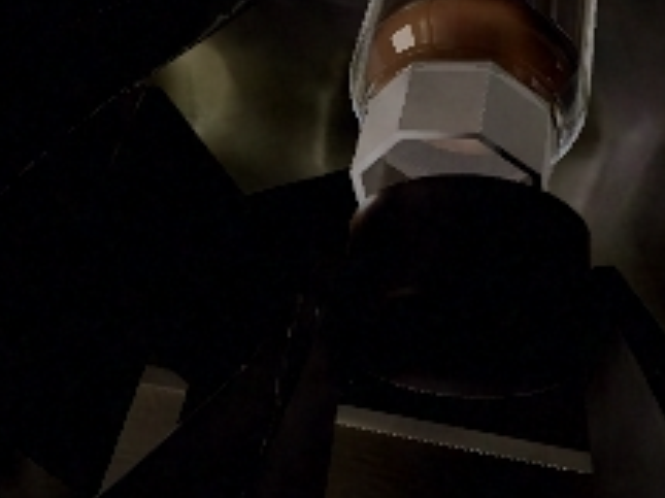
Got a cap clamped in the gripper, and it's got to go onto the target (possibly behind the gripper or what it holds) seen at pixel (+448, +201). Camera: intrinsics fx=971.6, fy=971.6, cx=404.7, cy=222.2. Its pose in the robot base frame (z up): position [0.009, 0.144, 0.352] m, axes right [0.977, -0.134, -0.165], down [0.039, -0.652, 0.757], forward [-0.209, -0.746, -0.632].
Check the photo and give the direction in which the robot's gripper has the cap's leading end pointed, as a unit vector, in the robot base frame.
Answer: [-0.04, 0.17, -0.98]
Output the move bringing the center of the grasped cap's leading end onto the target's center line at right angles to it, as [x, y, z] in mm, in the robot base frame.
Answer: [-3.5, 3.4, 0.0]
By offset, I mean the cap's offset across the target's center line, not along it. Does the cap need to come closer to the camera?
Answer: Yes.
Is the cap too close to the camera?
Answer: No.
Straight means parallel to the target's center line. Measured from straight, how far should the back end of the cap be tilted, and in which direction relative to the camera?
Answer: 9°, toward the camera
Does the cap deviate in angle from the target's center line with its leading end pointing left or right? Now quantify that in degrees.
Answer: 4° left
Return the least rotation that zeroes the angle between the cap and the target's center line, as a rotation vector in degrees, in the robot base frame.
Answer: [-10, -2, 0]
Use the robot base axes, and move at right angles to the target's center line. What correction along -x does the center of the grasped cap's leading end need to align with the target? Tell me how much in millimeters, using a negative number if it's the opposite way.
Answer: 3.5
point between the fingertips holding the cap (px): [467, 251]
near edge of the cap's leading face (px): [484, 173]
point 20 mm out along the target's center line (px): [429, 307]
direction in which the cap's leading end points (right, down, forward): [0.10, -0.86, 0.51]
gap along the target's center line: 4.5 mm
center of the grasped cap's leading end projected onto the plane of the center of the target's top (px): [473, 216]
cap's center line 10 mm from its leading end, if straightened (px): [461, 291]
